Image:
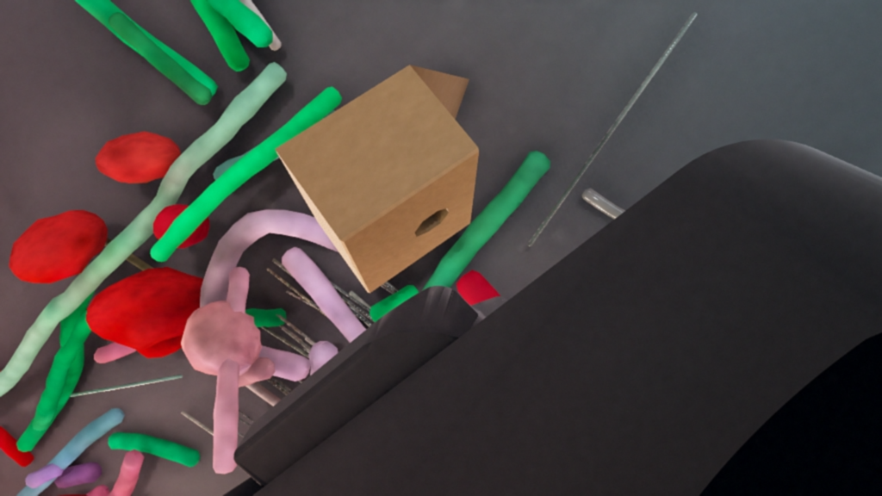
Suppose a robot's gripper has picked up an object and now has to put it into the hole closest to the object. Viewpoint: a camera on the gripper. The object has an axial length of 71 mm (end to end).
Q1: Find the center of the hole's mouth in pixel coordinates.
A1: x=431, y=222
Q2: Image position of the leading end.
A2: x=463, y=275
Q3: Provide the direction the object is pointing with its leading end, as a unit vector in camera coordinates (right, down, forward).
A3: [-0.61, -0.77, 0.21]
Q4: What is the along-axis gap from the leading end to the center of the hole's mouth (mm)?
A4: 14.4 mm
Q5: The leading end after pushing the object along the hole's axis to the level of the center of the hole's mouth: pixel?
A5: x=422, y=222
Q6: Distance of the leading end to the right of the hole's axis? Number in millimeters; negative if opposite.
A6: -1.6
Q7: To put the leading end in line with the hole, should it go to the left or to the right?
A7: right
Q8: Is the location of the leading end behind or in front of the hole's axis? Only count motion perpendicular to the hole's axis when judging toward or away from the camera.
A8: in front
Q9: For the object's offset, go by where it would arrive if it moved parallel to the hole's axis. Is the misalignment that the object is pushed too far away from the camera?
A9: No
